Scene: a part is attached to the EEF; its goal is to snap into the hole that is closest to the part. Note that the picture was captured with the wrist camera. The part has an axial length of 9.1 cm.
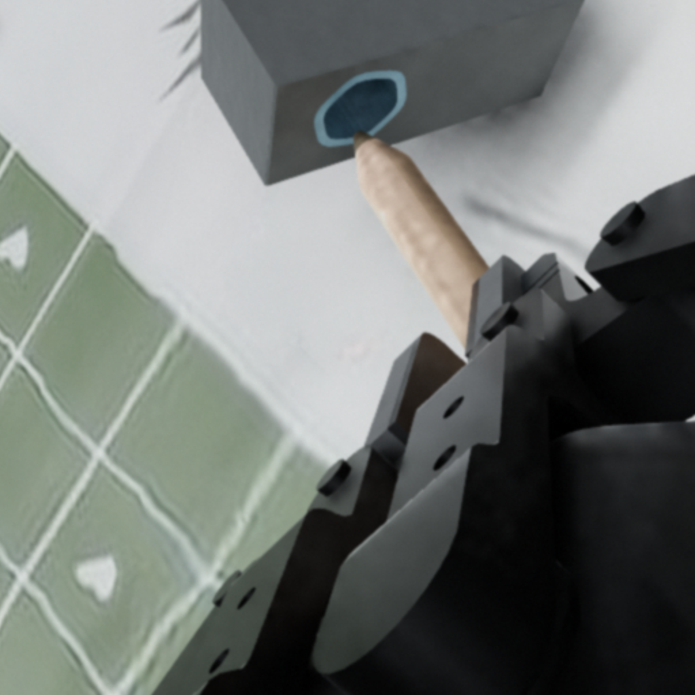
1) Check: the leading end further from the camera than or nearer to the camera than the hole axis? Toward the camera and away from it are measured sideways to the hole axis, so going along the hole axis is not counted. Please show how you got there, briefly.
Leading end at [358, 136], hole at [361, 109]
Gap along the axis ≈ 3.2 mm
Pushed straight in, it lands at [351, 124]
Its miss has a component of 6.8 px further from the camera
Scale that way ≈ 2.69 px/mm
Offset = 6.8 / 2.69 = 2.5 mm
=> Further
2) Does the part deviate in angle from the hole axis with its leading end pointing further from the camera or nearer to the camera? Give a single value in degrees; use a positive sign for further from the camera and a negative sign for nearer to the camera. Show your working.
If it were straight, the part would be seen about 59° from end-on
It's seen about 46° from end-on
Its tail end leans 59 - 46 = 13° nearer to the camera, so its leading end points further from the camera
=> 13
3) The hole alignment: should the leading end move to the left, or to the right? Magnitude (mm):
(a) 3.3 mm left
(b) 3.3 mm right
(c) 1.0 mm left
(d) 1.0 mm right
b
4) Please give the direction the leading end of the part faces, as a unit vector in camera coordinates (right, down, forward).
[-0.46, -0.73, 0.51]
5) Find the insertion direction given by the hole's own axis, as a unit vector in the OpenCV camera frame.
[-0.50, -0.81, 0.30]
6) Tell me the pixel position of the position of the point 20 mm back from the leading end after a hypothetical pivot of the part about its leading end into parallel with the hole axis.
[407, 211]
